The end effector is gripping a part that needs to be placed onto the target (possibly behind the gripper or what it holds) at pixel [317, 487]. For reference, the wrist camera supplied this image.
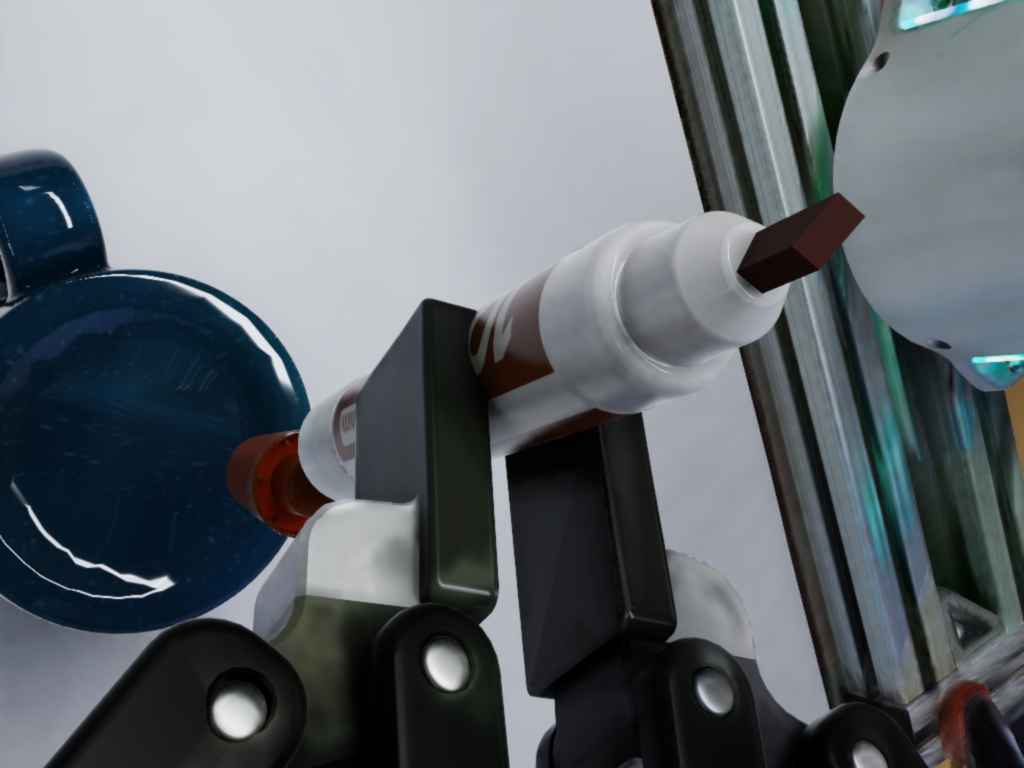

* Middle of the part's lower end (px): (351, 448)
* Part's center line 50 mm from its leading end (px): (483, 388)
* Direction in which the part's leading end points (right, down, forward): [-0.45, 0.20, 0.87]
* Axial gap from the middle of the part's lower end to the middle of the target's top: 10.8 mm
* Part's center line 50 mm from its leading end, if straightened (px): (510, 473)
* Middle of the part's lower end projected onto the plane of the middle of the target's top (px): (326, 444)
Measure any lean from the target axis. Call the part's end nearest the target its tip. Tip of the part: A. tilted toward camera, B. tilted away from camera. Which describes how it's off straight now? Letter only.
B
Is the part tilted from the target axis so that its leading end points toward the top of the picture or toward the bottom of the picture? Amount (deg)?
Down, 11.1 degrees
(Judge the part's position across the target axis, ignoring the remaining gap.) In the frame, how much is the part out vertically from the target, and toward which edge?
7.4 mm, toward the top edge
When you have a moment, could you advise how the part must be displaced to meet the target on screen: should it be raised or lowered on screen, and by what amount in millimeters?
Lowered, 7.4 mm
